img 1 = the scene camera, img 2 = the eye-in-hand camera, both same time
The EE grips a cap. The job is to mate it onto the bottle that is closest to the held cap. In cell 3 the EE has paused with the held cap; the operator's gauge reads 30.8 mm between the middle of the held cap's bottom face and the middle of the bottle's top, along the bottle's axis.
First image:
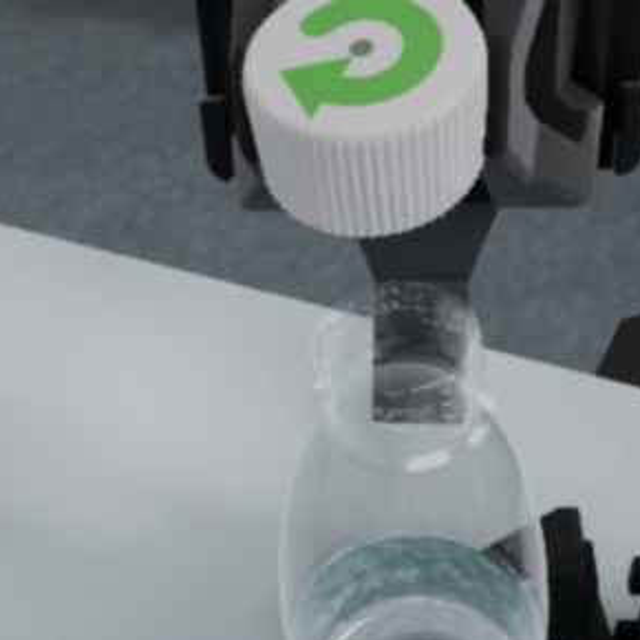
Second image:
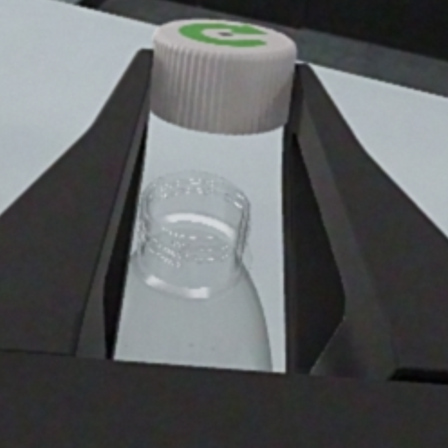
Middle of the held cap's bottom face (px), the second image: [217, 108]
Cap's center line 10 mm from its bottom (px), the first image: [366, 93]
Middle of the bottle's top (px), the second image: [195, 202]
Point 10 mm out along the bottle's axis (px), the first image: [392, 286]

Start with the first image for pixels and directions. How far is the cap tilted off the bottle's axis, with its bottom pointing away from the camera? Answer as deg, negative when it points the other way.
+12.3

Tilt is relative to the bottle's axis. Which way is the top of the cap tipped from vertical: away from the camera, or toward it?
toward
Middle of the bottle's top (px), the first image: [395, 334]
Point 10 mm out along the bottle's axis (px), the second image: [199, 170]
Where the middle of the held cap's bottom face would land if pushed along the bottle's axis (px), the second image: [204, 215]

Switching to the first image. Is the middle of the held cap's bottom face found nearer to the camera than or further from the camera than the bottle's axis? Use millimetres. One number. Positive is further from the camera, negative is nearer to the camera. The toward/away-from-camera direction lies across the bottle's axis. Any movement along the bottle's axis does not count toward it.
+5
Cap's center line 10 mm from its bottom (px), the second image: [222, 65]
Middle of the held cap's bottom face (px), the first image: [372, 150]
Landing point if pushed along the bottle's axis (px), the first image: [385, 314]

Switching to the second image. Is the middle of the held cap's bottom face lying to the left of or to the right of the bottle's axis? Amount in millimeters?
2 mm right

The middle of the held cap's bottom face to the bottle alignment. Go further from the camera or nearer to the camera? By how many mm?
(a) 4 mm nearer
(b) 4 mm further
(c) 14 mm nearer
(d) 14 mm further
b

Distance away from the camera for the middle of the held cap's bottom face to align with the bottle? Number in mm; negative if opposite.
+4
